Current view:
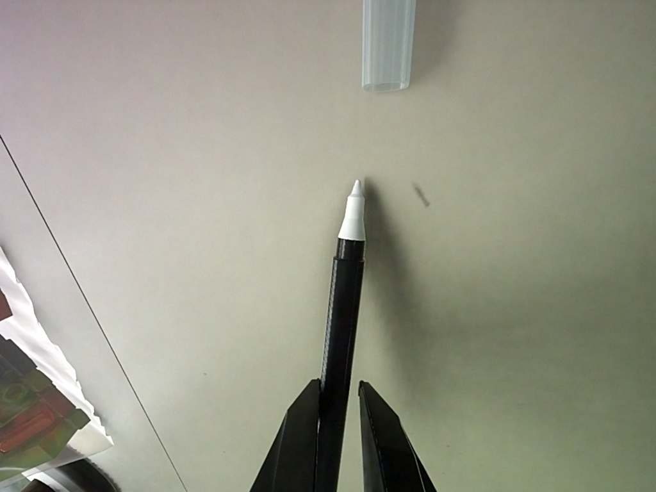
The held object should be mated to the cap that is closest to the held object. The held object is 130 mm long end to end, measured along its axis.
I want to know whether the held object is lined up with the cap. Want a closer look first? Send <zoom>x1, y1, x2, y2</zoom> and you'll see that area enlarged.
<zoom>200, 60, 450, 310</zoom>
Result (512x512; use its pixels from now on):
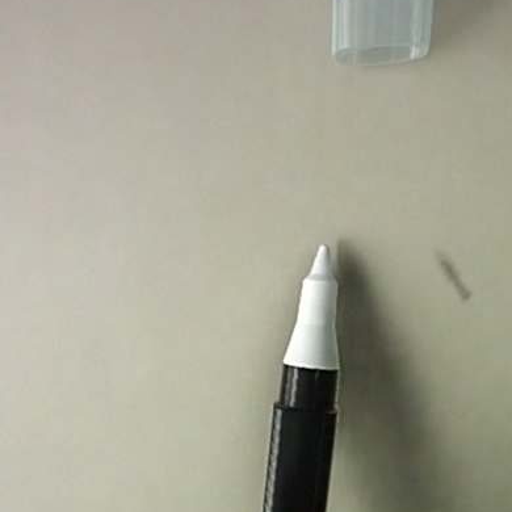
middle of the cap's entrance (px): (380,55)
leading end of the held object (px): (324,243)
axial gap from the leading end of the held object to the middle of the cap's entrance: 21.0 mm
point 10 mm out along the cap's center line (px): (376,153)
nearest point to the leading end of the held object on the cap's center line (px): (371,246)

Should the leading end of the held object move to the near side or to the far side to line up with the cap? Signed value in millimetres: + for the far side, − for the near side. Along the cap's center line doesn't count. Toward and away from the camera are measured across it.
-4.0

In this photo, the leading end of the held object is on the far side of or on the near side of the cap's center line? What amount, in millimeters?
far side, 4.0 mm
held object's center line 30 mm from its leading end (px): (301,448)

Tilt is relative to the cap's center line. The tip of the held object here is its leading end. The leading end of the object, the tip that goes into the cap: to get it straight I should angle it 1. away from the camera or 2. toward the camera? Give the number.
2
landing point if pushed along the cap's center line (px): (326,67)
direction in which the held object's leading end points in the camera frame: [0.10, -0.99, -0.14]
